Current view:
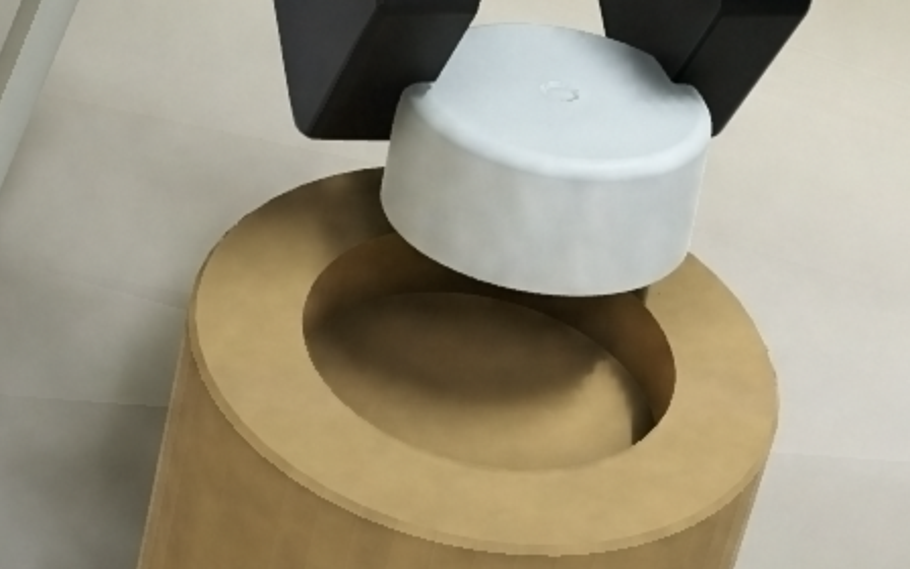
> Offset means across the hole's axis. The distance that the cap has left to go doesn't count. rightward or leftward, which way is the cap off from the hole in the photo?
rightward
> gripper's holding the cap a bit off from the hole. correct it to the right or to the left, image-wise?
to the left
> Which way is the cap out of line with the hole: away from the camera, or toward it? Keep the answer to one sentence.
It is out of line away from the camera.
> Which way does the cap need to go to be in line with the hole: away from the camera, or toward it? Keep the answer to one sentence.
It needs to go toward the camera.
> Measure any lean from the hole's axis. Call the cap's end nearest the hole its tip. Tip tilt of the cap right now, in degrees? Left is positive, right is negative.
-3°
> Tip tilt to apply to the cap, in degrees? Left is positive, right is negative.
+3°
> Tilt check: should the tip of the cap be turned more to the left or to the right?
left
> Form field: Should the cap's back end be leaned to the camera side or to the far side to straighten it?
The back end should be leaned 8° to the camera side.
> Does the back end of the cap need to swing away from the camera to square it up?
No
